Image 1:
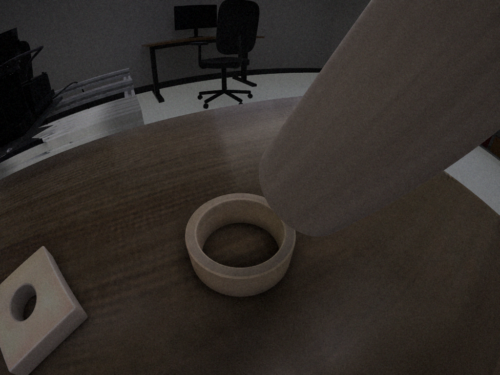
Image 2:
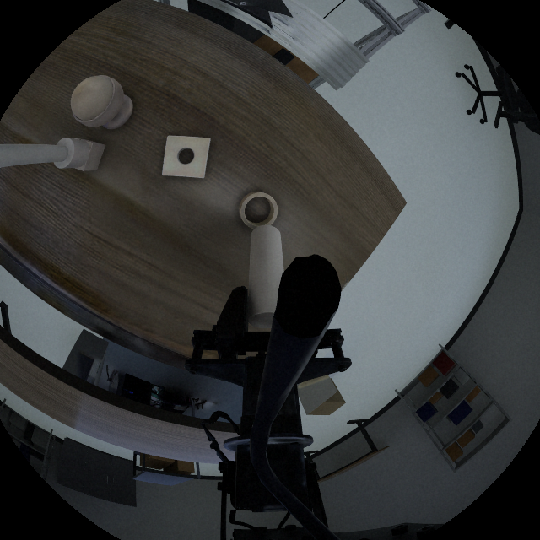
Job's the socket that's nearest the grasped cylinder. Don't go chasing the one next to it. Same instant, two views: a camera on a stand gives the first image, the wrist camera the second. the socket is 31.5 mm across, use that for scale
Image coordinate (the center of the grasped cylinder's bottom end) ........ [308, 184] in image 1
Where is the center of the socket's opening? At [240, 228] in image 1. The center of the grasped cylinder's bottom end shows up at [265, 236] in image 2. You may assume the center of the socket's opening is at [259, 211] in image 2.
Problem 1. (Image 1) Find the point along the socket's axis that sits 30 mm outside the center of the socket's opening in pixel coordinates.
[239, 157]

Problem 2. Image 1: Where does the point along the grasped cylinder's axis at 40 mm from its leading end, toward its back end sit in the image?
[427, 74]

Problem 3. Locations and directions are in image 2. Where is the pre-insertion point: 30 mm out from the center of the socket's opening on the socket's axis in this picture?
[266, 216]

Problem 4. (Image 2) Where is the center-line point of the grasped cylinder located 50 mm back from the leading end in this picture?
[266, 277]

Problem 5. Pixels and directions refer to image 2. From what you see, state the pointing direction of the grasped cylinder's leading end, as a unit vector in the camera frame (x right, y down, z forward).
[-0.02, -0.79, 0.62]

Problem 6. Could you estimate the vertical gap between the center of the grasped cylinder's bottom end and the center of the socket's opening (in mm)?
26.7 mm

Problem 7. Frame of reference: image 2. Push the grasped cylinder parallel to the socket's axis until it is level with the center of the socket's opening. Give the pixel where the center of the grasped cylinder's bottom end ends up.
[260, 229]

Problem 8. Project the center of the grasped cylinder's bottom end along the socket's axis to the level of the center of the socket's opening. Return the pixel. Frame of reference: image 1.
[293, 244]

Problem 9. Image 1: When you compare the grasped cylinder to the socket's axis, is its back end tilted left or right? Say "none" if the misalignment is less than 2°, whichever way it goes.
Right

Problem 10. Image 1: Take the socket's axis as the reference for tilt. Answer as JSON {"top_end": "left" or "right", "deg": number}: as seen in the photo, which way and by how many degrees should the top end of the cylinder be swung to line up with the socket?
{"top_end": "left", "deg": 22}

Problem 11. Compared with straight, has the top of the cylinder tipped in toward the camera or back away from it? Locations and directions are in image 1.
It has tipped 19 degrees in toward the camera.

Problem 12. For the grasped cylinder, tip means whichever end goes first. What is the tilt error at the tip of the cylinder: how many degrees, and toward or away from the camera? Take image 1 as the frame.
19° away from the camera

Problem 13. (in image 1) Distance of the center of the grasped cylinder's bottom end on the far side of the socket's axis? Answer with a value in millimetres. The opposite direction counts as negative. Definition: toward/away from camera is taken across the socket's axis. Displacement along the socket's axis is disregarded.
-4.6

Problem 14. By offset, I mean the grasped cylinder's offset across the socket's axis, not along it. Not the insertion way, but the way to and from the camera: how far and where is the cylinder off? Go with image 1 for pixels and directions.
4.6 mm too close to the camera

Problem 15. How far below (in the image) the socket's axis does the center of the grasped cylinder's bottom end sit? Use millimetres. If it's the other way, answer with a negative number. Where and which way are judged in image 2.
20.0

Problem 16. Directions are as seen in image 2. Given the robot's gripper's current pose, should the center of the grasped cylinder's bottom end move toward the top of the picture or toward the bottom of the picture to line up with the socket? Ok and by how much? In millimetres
Up, 20.0 mm
